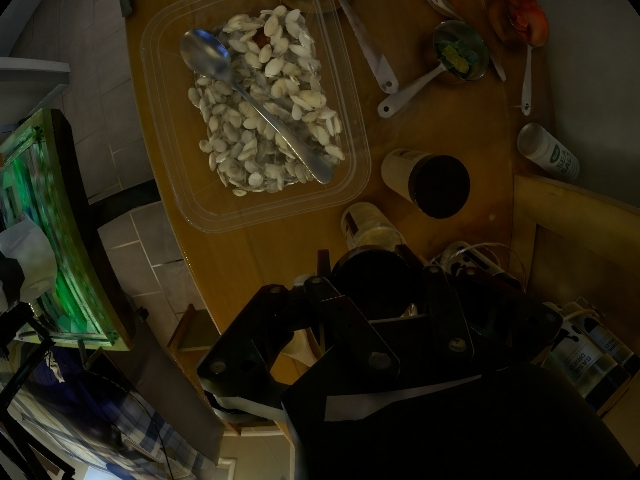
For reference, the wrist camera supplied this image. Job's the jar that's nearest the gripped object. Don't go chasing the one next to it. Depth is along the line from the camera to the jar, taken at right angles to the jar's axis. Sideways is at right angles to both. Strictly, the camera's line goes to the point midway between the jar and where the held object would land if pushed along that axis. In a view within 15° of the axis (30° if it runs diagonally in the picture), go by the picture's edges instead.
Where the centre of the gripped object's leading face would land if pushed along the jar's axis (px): [356, 253]
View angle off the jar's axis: 31°
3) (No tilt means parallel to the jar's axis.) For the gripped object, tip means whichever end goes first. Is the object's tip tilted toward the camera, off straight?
No.
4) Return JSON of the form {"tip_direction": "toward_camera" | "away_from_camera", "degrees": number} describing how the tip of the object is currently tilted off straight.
{"tip_direction": "away_from_camera", "degrees": 10}
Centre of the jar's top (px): [384, 261]
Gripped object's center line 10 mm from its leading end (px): [373, 290]
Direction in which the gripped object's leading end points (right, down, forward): [-0.05, -0.19, 0.98]
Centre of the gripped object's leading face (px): [369, 284]
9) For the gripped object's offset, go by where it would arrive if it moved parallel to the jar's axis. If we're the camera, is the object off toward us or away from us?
toward us
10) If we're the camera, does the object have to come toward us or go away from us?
away from us
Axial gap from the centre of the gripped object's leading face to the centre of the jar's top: 39.7 mm
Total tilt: 11°
